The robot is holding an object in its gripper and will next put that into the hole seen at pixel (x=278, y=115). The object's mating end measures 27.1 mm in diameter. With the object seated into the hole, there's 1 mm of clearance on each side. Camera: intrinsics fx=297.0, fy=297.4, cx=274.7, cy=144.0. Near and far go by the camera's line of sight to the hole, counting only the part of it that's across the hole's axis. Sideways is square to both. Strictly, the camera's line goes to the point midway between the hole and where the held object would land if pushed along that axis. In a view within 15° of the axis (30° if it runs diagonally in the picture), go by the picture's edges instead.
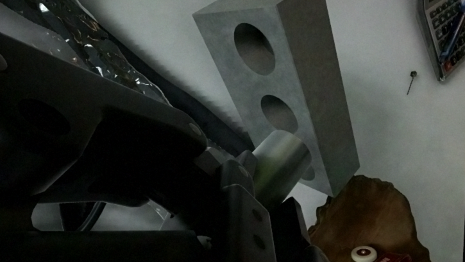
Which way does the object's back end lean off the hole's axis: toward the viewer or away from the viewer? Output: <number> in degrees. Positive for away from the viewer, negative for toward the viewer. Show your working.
If it were straight, the object would be seen about 62° from end-on
It's seen about 58° from end-on
Its back end leans 62 - 58 = 4° toward the viewer, so its leading end points away from the viewer
Answer: -4

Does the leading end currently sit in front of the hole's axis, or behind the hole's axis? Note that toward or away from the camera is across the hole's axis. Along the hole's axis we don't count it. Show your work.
Leading end at (290,149), hole at (278,115)
Gap along the axis ≈ 17.6 mm
Pushed straight in, it lands at (310,129)
Its miss has a component of 13.8 px toward the viewer
Scale that way ≈ 0.92 px/mm
Offset = 13.8 / 0.92 = 15.0 mm
Answer: In front

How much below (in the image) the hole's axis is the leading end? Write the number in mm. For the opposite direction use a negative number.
18.4

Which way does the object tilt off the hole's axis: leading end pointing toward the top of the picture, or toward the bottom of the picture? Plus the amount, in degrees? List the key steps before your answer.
Leading end at (290,149)
30 mm back along its center line: (256,189)
If it were straight, that would be at (252,187)
The difference has a component of 3.6 px toward the bottom of the picture
At about 2.07 px/mm, that's 3.6 / 2.07 = 1.7 mm
Its back end leans asin(1.7 / 30) = 3° that way, so its leading end points toward the top of the picture
Answer: Up, 3 degrees
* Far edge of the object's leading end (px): (281,156)
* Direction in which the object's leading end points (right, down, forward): [0.58, -0.64, 0.50]
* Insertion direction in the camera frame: [0.65, -0.62, 0.44]
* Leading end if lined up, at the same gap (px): (259,133)
